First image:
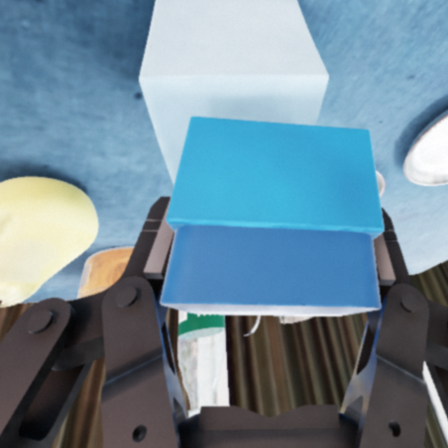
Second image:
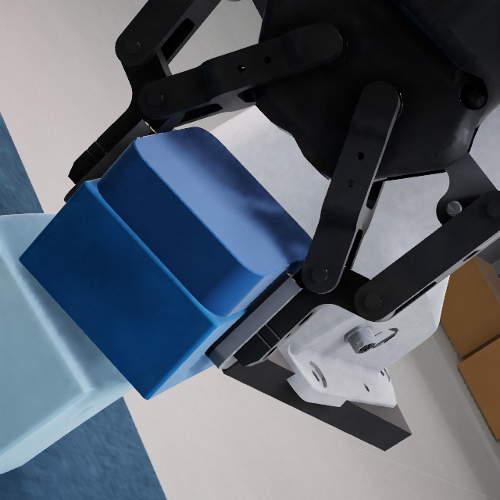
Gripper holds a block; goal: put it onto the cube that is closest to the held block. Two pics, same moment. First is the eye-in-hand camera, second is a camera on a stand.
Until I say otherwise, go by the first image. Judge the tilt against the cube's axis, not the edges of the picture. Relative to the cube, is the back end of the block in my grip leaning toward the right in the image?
No

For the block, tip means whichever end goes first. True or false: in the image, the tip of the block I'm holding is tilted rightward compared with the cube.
True

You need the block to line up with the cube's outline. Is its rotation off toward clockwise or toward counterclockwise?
It's off toward counterclockwise.

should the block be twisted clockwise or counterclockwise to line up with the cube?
clockwise

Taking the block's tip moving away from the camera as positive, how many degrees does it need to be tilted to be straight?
7°

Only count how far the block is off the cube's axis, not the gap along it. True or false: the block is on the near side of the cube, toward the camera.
False

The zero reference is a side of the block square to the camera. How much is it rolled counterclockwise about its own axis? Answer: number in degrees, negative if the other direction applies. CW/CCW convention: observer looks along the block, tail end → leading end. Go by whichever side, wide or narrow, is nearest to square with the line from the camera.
-3

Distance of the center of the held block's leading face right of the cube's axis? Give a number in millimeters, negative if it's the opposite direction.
14
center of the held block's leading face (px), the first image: (276, 165)
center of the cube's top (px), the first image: (240, 143)
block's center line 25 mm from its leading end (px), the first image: (274, 222)
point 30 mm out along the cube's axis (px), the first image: (246, 203)
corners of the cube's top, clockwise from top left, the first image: (137, 82), (328, 78), (301, 179), (174, 191)
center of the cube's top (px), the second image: (77, 293)
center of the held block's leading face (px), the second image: (124, 311)
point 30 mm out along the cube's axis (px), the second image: (147, 244)
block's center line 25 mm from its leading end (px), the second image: (170, 260)
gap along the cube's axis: 12 mm
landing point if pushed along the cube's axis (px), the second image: (97, 330)
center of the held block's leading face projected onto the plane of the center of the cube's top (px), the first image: (272, 144)

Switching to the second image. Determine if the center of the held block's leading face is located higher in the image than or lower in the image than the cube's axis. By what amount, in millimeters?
14 mm lower

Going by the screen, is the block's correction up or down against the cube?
The correction is up on the screen.
